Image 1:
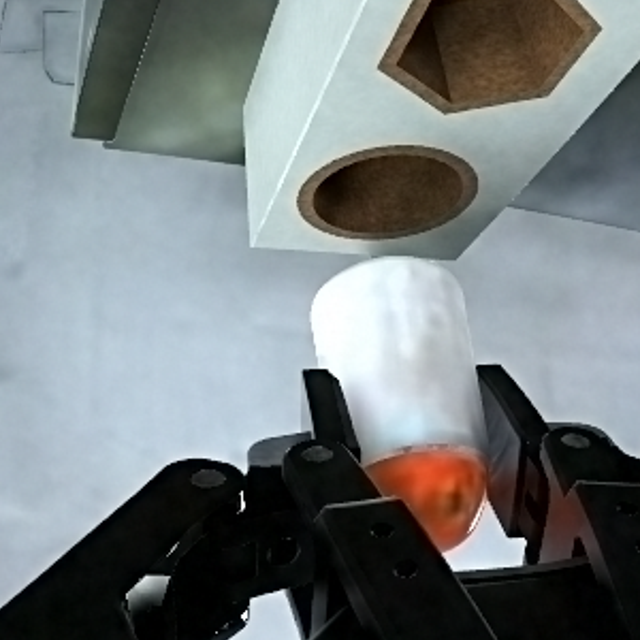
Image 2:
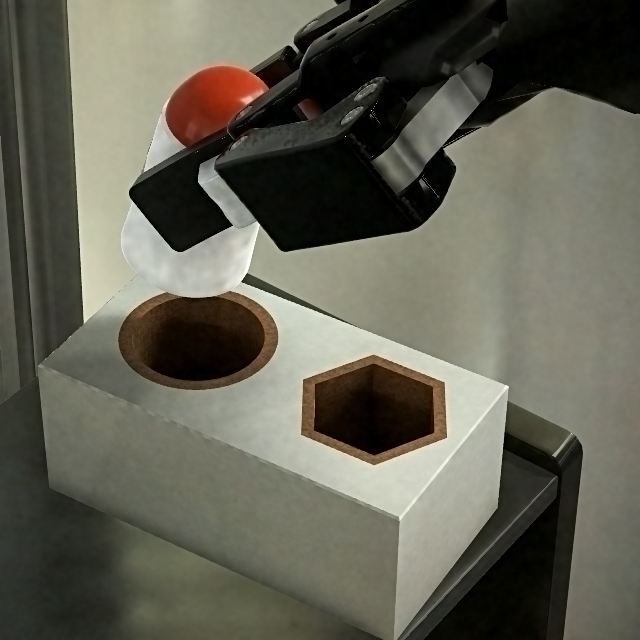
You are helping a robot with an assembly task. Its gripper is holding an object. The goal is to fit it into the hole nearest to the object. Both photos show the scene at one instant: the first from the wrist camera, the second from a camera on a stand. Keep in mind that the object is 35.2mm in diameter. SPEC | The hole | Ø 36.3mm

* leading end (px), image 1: (386, 302)
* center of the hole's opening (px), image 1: (388, 197)
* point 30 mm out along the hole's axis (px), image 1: (403, 313)
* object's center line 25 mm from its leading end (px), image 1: (401, 394)
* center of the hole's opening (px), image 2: (198, 337)
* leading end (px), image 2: (183, 255)
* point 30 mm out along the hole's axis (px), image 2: (195, 250)
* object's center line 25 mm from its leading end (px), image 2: (204, 186)
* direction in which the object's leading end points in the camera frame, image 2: [-0.26, 0.69, 0.67]
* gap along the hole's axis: 25.1 mm
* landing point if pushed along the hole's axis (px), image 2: (186, 327)
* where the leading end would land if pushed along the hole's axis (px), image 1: (374, 207)
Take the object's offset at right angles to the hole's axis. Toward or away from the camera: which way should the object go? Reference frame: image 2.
Toward the camera
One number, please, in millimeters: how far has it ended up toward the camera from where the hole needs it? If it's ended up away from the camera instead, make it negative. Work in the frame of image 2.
-4.4 mm
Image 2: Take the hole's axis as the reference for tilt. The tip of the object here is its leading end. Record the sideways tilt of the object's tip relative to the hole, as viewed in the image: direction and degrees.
Left, 14°
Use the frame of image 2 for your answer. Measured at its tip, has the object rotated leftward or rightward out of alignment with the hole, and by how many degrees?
Leftward, 14°
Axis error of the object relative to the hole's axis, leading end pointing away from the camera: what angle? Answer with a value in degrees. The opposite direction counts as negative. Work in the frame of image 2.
6
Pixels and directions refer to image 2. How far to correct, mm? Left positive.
-3.2 mm
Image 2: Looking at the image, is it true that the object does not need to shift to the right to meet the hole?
No
